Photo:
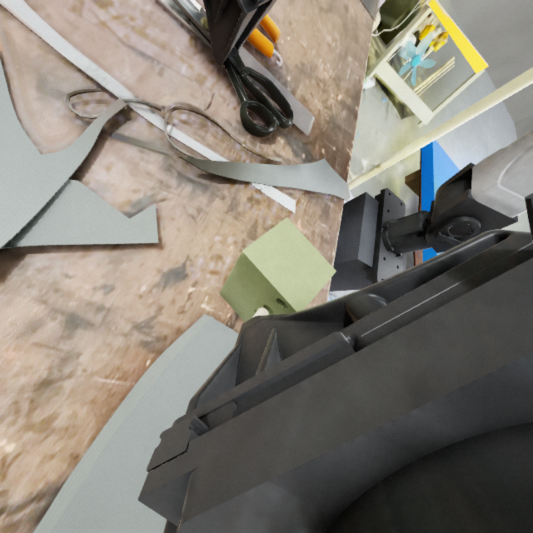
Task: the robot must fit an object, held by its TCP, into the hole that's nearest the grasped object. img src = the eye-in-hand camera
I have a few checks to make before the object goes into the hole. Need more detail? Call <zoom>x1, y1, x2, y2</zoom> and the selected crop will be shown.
<zoom>210, 270, 310, 370</zoom>
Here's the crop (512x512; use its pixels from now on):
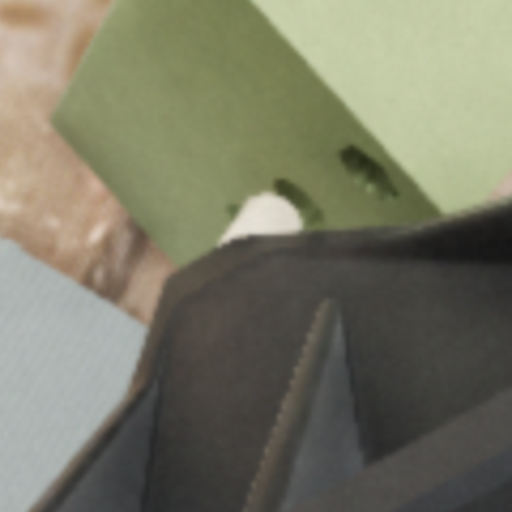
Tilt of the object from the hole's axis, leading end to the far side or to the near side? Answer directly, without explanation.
Far side
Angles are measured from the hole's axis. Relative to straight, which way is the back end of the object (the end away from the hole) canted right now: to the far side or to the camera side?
Camera side
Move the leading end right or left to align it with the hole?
Right
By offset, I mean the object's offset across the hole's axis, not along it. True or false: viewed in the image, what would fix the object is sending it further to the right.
True
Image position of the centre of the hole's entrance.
(299, 204)
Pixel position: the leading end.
(278, 209)
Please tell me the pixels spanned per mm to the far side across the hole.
2.5
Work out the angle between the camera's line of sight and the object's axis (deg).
52°
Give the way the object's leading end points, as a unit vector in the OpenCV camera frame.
[0.43, -0.51, 0.75]
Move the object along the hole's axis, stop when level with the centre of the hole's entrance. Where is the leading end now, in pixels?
(285, 203)
